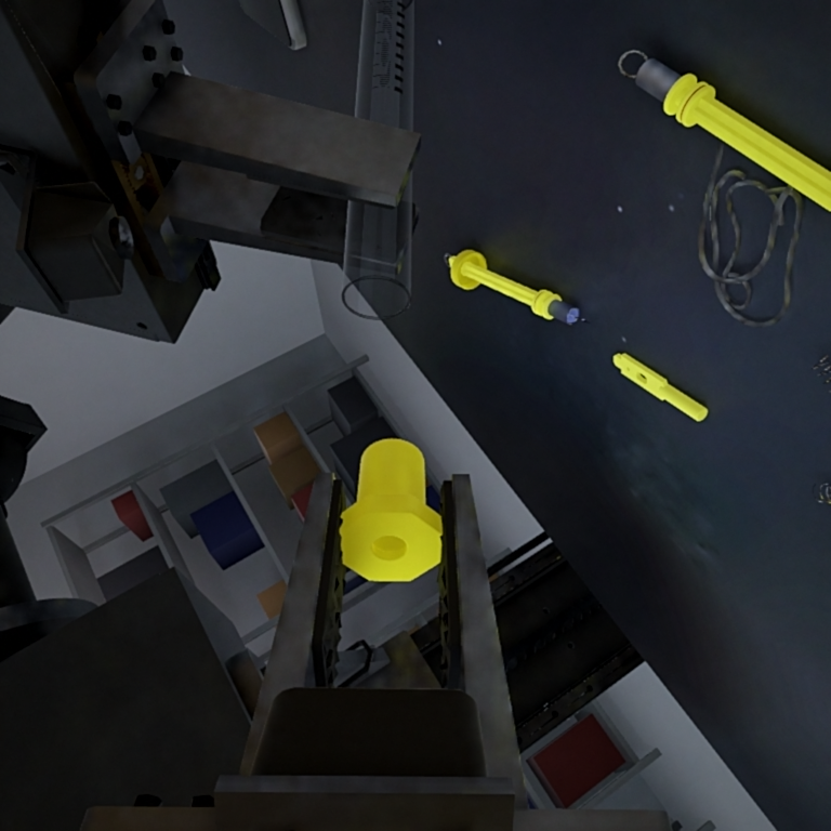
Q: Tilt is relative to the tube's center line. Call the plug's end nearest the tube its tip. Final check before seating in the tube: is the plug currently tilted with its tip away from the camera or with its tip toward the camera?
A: It is tilted with its tip 24° away from the camera.

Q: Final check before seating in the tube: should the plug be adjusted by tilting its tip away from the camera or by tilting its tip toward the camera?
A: It should be adjusted by tilting its tip 24° toward the camera.

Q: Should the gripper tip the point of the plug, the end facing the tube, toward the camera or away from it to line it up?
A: Toward the camera

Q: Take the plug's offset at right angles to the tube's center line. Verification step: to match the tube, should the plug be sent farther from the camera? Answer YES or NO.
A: NO

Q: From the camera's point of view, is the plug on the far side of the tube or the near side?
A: The far side

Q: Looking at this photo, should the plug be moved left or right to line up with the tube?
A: It should be moved left.
